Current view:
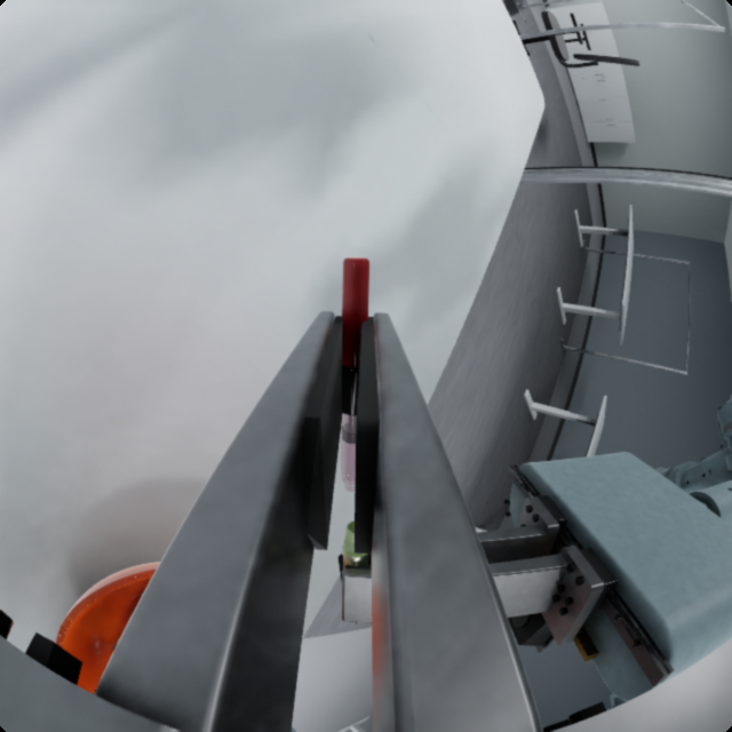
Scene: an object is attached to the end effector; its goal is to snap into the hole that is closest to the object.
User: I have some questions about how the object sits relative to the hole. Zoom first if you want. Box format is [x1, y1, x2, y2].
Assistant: [280, 370, 500, 590]
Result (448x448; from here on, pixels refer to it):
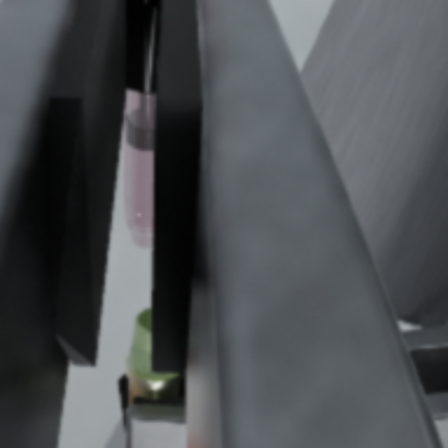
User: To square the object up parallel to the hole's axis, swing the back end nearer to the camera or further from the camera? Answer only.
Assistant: further
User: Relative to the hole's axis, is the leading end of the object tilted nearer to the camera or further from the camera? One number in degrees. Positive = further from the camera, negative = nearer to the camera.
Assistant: +11
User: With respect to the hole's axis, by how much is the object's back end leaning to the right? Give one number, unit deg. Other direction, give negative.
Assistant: -1
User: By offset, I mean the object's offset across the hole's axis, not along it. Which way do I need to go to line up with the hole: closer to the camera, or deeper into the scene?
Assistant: Deeper into the scene.
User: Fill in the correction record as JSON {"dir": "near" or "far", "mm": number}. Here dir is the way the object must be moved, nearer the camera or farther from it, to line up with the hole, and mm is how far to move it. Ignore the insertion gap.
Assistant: {"dir": "far", "mm": 4}
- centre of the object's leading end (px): (147, 236)
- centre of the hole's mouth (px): (158, 320)
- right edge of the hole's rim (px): (178, 320)
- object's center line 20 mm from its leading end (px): (148, 136)
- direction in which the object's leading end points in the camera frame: [-0.03, 0.92, 0.40]
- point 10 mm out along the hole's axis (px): (160, 275)
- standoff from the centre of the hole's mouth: 21 mm
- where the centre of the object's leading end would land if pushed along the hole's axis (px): (143, 334)
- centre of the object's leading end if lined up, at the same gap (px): (163, 223)
